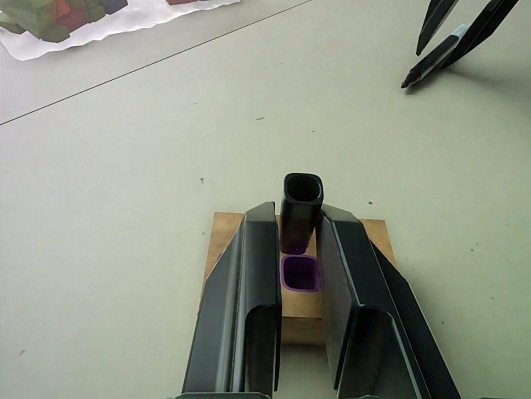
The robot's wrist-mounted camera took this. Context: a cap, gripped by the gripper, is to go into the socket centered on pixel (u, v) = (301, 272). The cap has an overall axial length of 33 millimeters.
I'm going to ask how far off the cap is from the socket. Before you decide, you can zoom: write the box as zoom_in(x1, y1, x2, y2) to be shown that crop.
zoom_in(180, 160, 360, 340)
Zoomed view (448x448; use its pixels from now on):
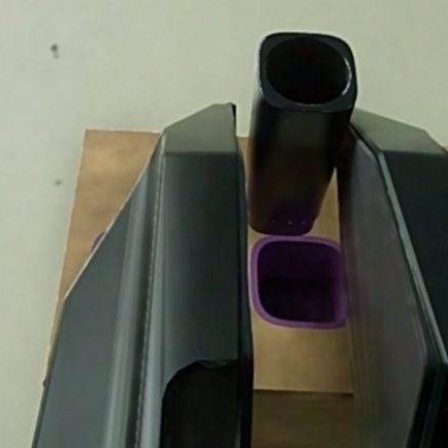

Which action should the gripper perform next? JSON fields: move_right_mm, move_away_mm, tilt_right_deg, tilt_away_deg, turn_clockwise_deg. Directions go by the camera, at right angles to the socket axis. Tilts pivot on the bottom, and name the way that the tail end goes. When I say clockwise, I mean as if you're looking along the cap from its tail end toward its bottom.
{"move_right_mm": 5.4, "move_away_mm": -6.1, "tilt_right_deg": -1, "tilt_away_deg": 7, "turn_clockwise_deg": 0}

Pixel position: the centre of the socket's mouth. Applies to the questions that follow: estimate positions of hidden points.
[302, 280]

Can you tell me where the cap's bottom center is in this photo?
[279, 206]

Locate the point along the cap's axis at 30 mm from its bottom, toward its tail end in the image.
[304, 85]

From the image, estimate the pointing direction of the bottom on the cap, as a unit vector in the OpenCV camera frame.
[-0.03, 0.56, 0.83]

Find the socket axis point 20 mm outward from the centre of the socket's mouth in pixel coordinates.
[322, 201]

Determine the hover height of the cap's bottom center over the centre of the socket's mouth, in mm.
8 mm

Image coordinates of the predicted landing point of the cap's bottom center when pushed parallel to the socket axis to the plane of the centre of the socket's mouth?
[273, 235]
